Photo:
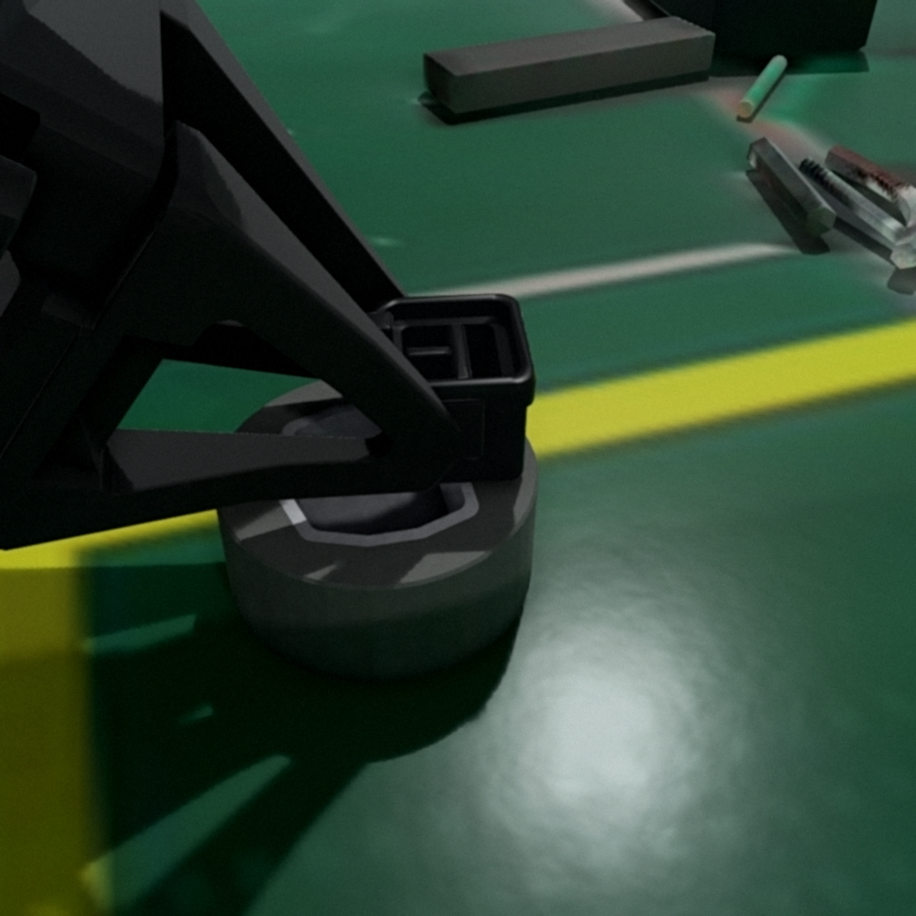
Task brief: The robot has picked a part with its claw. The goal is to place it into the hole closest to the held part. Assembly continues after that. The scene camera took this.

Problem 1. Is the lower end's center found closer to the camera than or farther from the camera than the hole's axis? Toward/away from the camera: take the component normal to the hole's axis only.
Farther

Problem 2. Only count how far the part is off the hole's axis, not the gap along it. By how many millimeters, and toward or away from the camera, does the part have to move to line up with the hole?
7.4 mm toward the camera.

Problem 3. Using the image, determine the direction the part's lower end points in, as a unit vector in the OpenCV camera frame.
[-0.01, 0.76, 0.65]

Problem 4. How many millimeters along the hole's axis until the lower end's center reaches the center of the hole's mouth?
0.4 mm

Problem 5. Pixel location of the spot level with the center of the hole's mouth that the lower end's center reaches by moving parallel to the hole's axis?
[450, 440]

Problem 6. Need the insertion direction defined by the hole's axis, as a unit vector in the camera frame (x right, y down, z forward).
[-0.01, 0.75, 0.66]

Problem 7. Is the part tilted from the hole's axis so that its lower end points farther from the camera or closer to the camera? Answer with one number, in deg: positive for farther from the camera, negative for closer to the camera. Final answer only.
-1

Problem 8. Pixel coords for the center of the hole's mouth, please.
[376, 467]

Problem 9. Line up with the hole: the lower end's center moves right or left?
Left

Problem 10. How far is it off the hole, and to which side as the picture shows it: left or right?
14.3 mm to the right

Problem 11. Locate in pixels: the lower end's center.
[450, 438]

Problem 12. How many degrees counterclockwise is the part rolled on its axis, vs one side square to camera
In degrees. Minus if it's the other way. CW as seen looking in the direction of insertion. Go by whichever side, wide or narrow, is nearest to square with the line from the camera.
+4

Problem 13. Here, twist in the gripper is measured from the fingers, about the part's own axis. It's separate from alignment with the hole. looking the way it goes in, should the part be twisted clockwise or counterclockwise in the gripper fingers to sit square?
counterclockwise

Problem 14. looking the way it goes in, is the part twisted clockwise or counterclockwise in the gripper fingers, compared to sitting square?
clockwise

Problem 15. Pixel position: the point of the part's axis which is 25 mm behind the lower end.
[450, 331]
